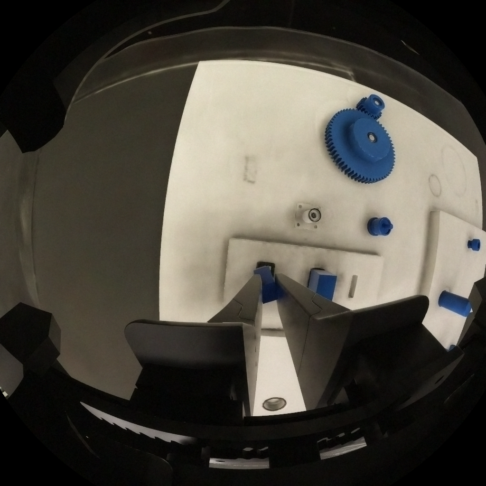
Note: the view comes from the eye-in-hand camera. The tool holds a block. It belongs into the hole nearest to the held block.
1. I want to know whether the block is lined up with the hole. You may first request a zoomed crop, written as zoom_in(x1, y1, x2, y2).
zoom_in(220, 220, 320, 320)
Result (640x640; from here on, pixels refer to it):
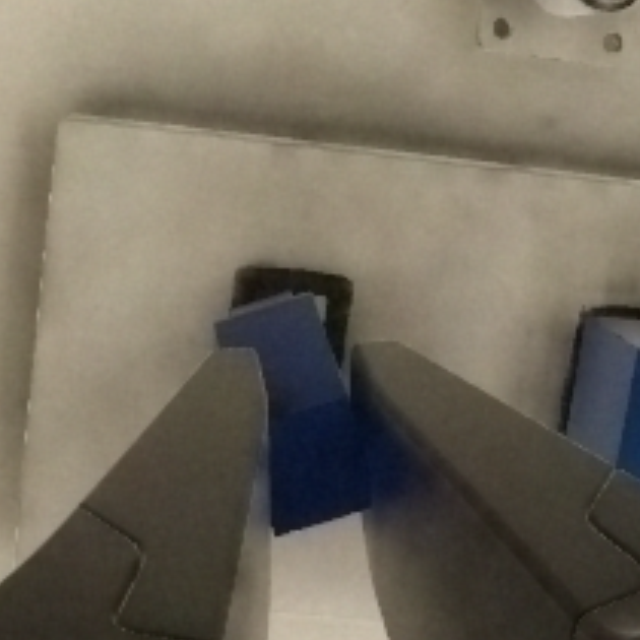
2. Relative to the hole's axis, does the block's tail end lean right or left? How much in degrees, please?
0°
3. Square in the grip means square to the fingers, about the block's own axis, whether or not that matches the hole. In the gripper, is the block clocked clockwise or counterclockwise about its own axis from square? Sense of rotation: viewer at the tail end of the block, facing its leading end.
counterclockwise
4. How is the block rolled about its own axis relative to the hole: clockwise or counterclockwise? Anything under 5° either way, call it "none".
counterclockwise
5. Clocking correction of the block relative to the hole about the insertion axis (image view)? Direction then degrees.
CW 24 deg
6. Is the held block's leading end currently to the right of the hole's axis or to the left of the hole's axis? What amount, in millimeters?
right, 0.6 mm
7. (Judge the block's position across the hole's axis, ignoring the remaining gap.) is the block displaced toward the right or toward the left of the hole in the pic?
toward the right
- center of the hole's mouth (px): (279, 386)
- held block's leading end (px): (286, 386)
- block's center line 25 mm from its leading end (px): (309, 462)
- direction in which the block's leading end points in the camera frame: [0.03, -0.06, 1.00]
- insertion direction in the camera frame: [0.04, -0.06, 1.00]
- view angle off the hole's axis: 15°
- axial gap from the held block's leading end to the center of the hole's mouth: 0.3 mm
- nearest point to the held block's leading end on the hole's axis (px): (279, 387)
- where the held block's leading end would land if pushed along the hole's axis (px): (286, 385)
